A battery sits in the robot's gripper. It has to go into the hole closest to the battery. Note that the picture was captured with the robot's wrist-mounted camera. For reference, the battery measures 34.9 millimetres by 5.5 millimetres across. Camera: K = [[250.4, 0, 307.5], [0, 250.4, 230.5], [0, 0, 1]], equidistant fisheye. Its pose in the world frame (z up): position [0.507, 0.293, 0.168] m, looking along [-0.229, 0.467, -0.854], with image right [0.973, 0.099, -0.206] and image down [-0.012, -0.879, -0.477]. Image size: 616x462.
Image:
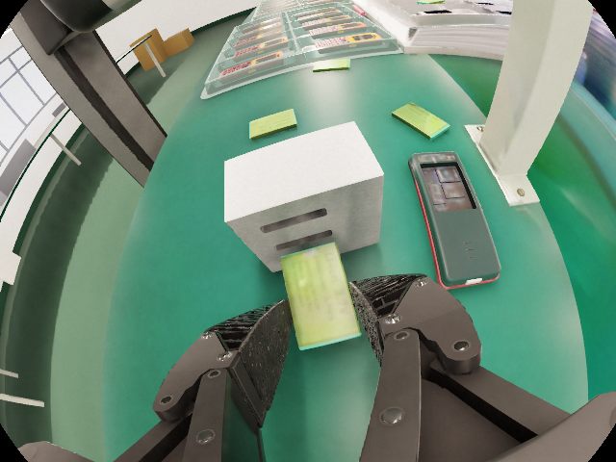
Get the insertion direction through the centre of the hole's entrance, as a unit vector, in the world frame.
[-0.30, 0.95, 0.00]
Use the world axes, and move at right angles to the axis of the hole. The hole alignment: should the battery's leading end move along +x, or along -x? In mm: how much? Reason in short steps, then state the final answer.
Move right ≈ -1.7 mm, along [0.95, 0.30, -0.11]
Move farther from the camera ≈ 0.2 mm, along [-0.11, -0.03, -0.99]
x: -1.7 × 0.95 + 0.2 × -0.11 = -1.6 mm
Answer: 1.6 mm -x
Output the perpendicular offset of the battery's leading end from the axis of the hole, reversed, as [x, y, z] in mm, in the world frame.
[-1.6, -0.5, 0.0]
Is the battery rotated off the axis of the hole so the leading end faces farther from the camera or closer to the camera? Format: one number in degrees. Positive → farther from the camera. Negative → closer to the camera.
-5
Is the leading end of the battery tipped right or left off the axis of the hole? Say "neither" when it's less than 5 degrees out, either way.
neither
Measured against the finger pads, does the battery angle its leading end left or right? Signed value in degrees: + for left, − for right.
0
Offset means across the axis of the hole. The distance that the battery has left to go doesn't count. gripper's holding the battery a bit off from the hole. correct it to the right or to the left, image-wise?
to the left
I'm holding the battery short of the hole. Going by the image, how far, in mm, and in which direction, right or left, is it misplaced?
1.7 mm, right
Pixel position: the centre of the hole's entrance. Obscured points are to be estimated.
(303, 240)
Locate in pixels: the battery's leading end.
(308, 250)
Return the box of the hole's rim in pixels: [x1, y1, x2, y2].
[272, 229, 332, 251]
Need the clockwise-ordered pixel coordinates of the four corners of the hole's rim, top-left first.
(272, 246), (331, 229), (332, 235), (276, 251)
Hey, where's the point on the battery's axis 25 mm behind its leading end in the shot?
(317, 290)
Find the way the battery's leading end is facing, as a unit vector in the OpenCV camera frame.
[-0.22, -0.88, 0.43]
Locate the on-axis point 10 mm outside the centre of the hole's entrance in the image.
(306, 255)
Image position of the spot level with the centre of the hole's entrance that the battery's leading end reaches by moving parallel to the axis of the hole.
(305, 239)
